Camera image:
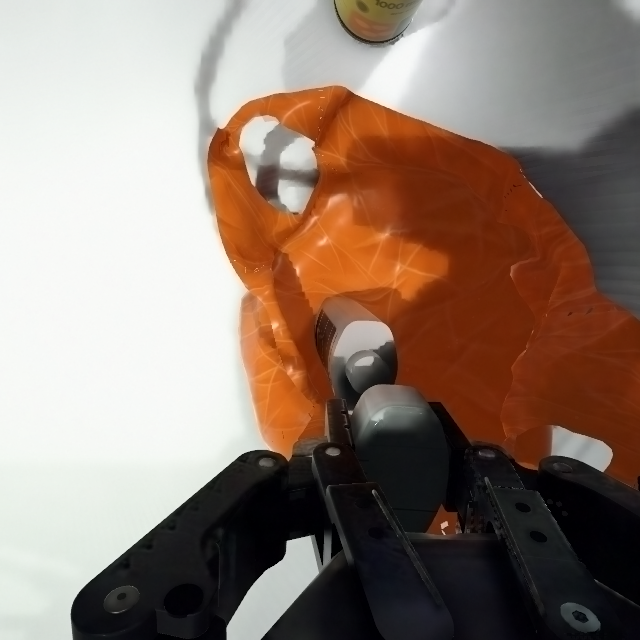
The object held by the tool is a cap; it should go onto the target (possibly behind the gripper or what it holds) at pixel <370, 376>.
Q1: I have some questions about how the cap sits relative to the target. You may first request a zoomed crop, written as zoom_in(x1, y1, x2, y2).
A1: zoom_in(230, 330, 500, 600)
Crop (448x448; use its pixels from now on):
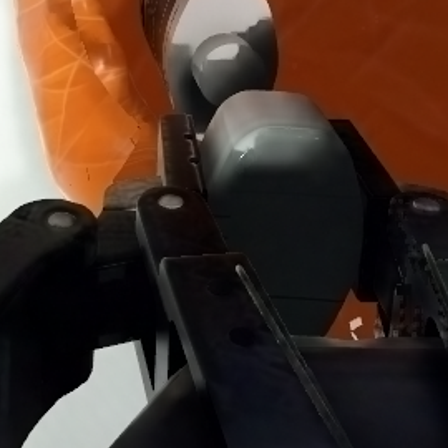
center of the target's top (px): (232, 76)
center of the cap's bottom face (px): (261, 192)
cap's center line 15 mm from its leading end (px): (275, 230)
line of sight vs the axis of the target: 21°
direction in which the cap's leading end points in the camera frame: [-0.03, -0.20, 0.98]
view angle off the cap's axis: 29°
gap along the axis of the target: 41.8 mm
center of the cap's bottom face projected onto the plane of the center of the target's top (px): (222, 122)
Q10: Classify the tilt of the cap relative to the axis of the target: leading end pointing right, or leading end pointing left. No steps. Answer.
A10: right
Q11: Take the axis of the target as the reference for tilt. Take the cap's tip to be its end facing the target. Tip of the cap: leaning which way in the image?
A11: Right
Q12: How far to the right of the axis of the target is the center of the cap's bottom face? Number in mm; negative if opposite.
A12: -2.5
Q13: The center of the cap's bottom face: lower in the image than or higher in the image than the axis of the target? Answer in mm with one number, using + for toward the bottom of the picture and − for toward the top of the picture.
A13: 12.5
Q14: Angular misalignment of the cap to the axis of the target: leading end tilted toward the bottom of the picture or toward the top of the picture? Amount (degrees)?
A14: 2° up
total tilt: 5°
